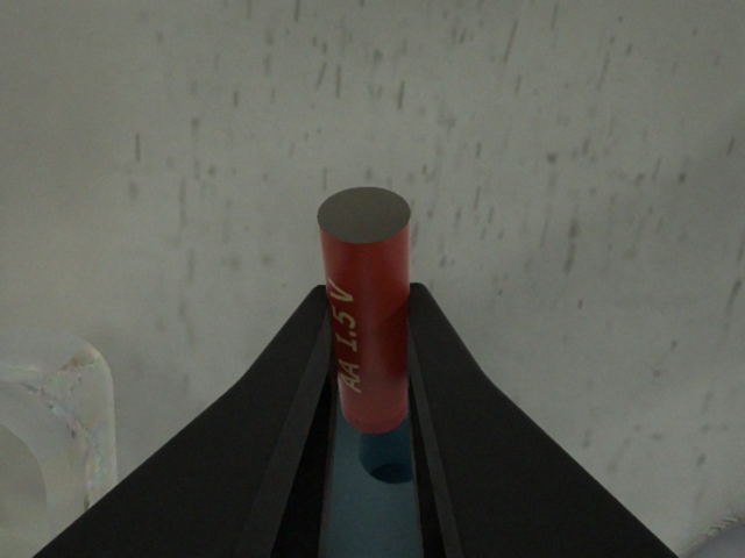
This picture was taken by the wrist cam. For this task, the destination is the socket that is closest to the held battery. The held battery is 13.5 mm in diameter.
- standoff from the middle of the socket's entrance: 22.8 mm
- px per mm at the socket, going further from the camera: 3.9
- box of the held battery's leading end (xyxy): [341, 380, 408, 437]
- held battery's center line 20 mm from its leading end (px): x=371, y=344
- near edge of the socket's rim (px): x=395, y=483
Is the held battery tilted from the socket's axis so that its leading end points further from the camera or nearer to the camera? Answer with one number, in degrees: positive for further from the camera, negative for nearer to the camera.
-1
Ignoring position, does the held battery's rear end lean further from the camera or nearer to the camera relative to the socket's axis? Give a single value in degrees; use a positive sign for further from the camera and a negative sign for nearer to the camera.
1
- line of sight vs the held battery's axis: 34°
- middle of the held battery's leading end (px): x=375, y=407
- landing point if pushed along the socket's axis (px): x=377, y=461
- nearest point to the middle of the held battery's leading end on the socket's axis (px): x=394, y=393
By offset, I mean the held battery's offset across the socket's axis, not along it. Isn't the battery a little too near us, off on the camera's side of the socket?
Yes
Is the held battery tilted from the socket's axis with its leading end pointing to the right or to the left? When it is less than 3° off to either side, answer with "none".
none
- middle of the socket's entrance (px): x=394, y=448
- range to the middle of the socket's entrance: 14.1 cm
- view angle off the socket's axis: 29°
